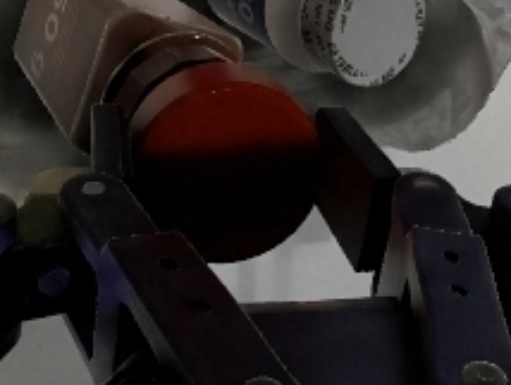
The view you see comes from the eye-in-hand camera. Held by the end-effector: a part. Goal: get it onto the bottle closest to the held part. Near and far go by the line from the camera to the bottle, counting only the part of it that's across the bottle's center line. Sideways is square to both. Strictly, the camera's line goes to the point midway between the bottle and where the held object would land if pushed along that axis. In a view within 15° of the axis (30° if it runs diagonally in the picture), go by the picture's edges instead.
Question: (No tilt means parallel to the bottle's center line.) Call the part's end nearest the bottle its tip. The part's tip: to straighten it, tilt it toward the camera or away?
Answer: Toward, by 14°.

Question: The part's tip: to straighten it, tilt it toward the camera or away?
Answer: Toward, by 14°.
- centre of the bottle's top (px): [197, 131]
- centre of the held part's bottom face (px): [217, 153]
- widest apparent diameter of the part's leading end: 188 px
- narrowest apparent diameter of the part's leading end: 171 px
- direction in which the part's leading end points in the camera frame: [0.00, -0.35, 0.94]
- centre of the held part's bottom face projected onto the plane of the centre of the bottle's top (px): [197, 133]
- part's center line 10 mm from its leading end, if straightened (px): [237, 172]
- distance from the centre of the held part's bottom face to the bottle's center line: 0.1 cm
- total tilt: 17 degrees
